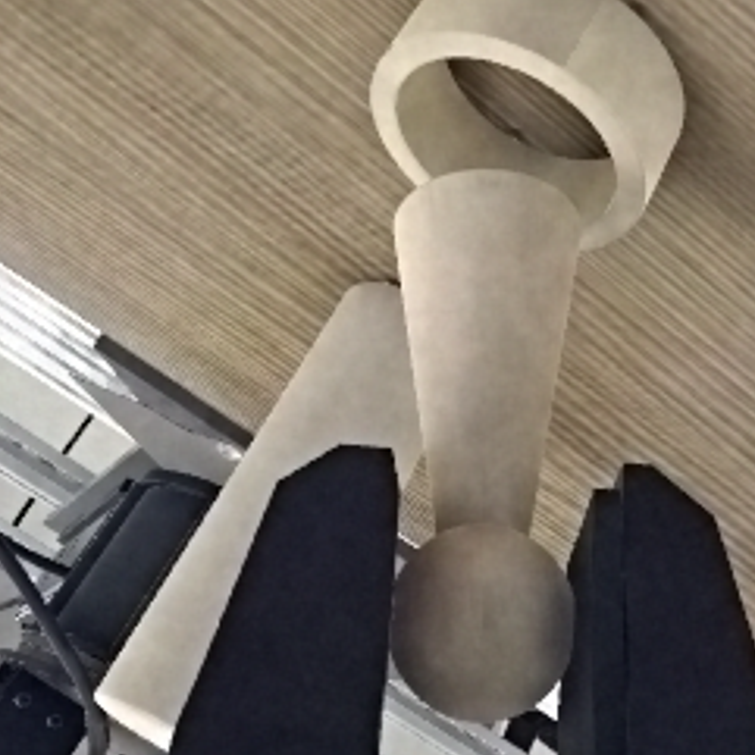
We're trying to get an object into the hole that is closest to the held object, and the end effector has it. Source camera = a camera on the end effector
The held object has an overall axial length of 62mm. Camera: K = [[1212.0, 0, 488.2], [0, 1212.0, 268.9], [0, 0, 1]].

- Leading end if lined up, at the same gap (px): (462, 221)
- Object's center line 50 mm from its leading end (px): (481, 601)
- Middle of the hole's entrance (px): (502, 152)

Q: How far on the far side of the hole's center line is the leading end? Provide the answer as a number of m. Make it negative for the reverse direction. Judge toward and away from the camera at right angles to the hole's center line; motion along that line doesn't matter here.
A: -0.002

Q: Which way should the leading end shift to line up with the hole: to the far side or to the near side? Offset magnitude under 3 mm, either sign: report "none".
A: none
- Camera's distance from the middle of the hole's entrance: 16.6 cm
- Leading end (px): (487, 228)
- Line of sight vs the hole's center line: 53.7°
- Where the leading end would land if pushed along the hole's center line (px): (527, 158)
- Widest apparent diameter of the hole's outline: 241 px
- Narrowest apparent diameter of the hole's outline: 144 px

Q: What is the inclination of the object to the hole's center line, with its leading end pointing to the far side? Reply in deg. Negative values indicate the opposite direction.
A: 10.0
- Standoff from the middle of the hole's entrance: 0.013 m

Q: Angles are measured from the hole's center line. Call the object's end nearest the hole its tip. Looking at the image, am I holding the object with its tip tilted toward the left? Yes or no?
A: Yes

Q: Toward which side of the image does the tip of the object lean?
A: Left
